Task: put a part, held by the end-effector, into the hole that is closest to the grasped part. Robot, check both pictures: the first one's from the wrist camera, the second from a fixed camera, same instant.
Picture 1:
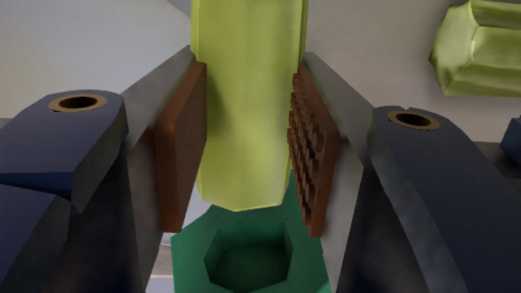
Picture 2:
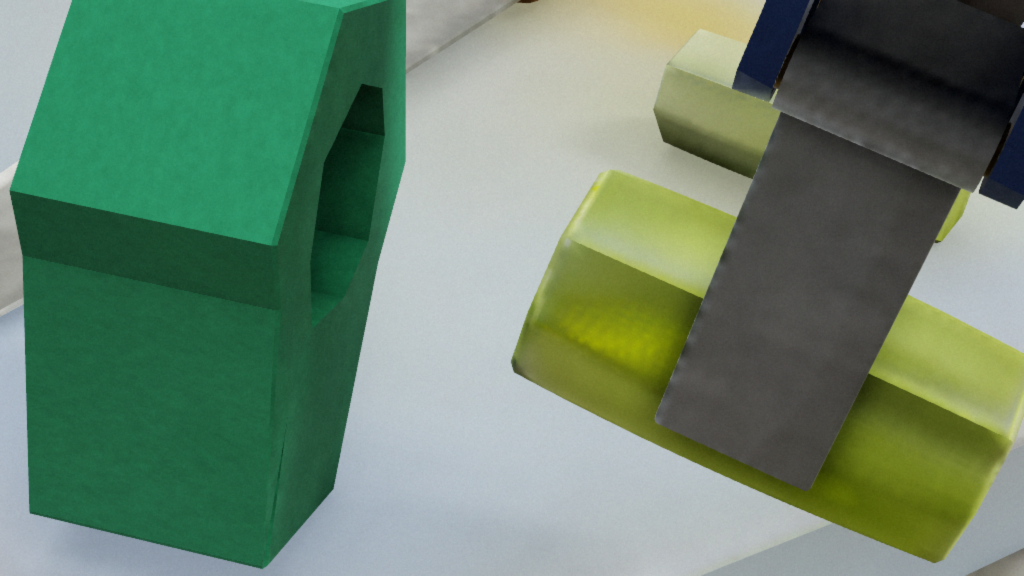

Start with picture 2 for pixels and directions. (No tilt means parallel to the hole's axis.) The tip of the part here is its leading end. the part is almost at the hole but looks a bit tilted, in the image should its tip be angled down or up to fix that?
its tip should be angled down.
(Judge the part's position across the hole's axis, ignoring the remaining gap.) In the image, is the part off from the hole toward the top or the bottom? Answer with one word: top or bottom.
bottom
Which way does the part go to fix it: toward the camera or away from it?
Toward the camera, 1 mm.
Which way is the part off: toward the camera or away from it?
Away from the camera, 1 mm.
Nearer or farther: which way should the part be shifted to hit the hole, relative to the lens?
Nearer
